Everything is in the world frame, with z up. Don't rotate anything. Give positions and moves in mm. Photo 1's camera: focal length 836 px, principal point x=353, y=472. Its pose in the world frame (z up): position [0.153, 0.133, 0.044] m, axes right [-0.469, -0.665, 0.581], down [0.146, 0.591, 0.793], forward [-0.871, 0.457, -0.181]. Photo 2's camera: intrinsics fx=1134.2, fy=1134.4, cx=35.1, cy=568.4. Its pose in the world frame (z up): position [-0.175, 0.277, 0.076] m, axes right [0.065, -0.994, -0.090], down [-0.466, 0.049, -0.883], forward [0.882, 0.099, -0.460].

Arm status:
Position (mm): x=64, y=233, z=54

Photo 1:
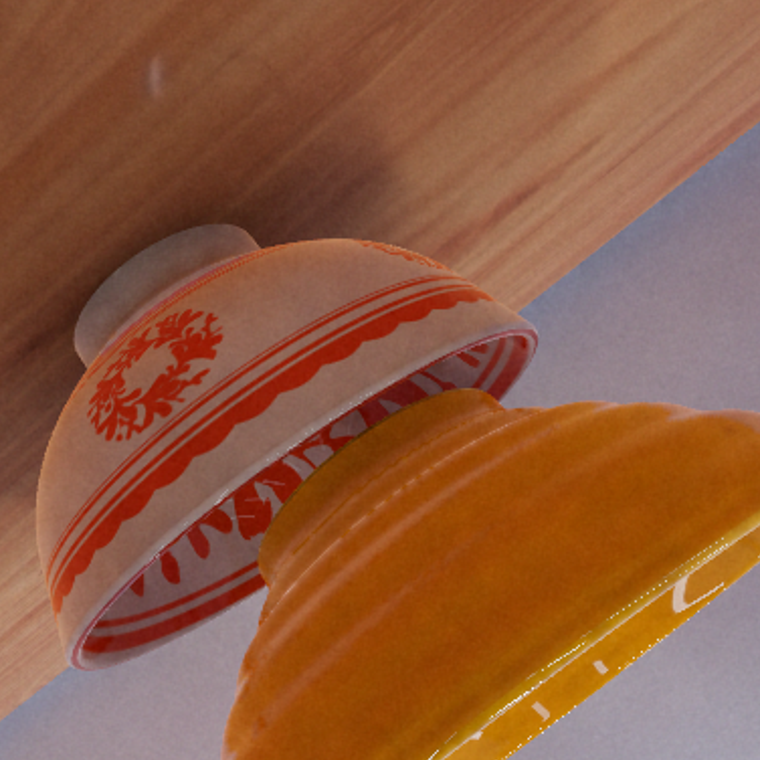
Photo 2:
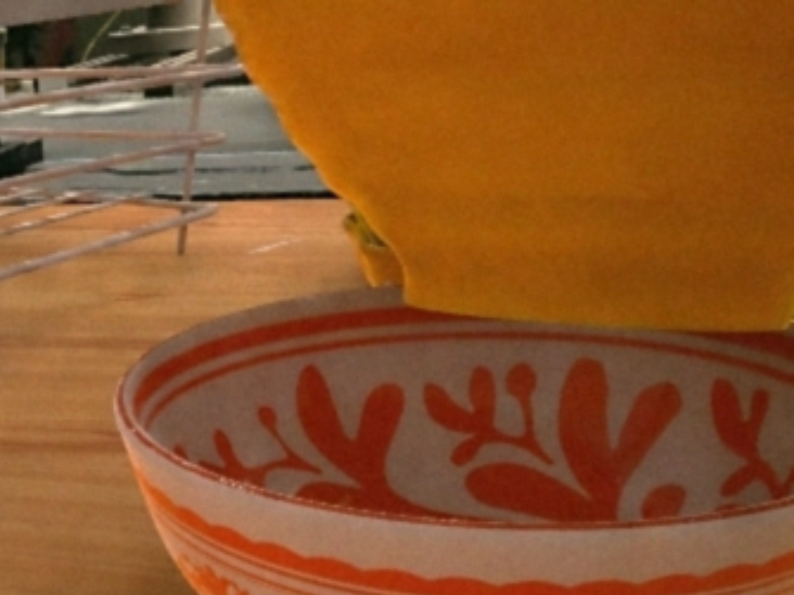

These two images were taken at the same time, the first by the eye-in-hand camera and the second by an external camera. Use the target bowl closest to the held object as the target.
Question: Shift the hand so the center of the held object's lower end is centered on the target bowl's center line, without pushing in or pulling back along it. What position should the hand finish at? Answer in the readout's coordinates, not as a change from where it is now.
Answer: x=57, y=251, z=54
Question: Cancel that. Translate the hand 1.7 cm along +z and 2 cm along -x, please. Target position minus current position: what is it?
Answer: x=-20, y=0, z=17
